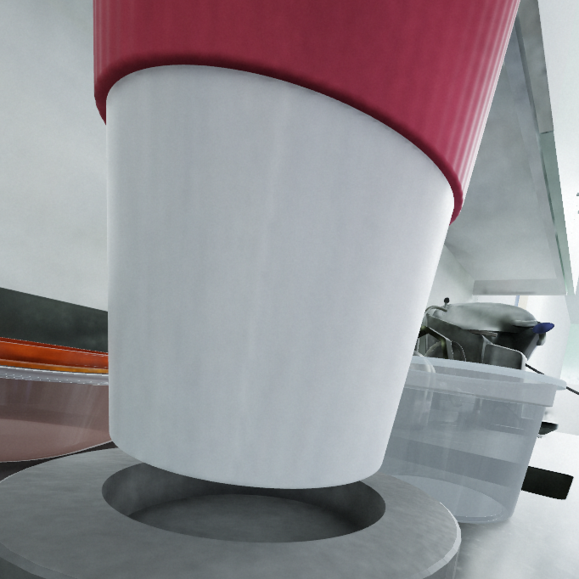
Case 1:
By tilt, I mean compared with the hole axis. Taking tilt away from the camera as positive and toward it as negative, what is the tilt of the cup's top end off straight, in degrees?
-5°
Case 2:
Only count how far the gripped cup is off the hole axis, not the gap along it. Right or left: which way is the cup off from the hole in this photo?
It's off to the left.
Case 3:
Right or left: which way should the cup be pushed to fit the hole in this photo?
It should be pushed to the right.
